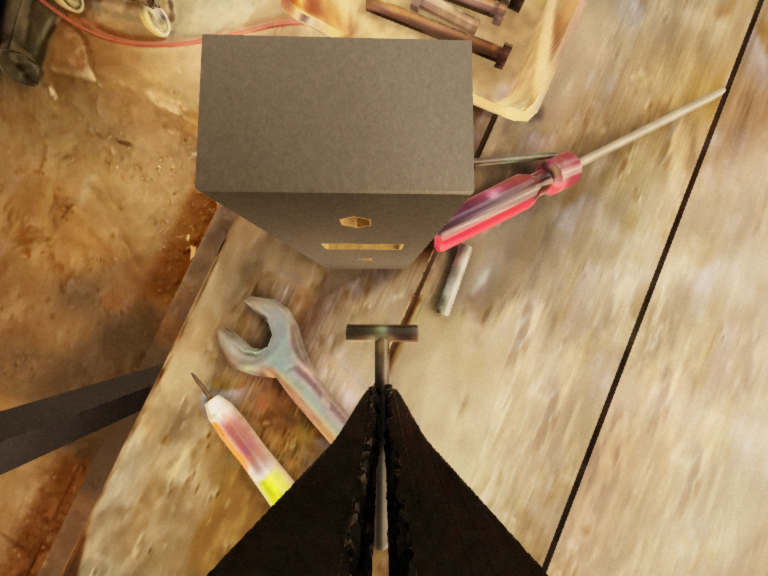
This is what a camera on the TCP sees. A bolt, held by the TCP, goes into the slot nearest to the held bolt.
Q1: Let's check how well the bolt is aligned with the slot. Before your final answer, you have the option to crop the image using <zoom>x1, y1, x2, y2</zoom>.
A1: <zoom>120, 176, 520, 576</zoom>
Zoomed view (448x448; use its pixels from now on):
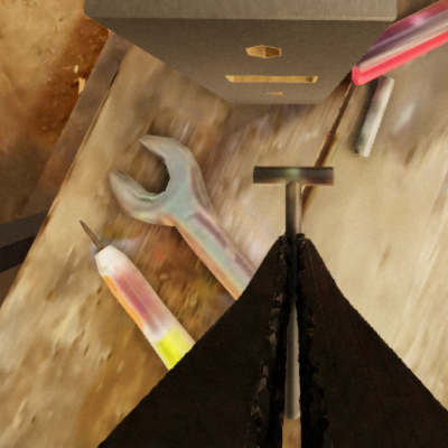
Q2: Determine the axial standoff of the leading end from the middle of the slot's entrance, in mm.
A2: 32 mm
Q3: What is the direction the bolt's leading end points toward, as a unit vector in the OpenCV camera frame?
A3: [0.00, -1.00, 0.09]
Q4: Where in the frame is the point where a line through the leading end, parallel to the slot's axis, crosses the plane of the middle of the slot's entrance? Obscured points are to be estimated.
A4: (294, 78)
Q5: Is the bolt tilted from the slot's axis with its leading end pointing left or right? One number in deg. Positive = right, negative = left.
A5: 0
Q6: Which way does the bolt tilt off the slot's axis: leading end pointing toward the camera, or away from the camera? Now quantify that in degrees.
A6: away, 2°
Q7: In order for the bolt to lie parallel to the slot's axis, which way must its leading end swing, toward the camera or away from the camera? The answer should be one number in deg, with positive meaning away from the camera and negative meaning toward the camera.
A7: -2
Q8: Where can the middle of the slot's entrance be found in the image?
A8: (272, 79)
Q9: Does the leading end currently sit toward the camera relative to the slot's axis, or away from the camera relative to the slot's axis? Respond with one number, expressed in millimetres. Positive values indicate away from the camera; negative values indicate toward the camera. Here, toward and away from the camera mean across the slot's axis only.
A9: -3
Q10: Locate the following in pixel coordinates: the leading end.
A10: (293, 166)
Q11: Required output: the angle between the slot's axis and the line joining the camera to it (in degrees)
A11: 77°
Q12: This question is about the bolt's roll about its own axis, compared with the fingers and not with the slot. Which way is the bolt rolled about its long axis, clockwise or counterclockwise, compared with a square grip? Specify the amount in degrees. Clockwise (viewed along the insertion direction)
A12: 0°
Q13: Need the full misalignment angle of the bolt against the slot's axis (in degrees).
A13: 2°
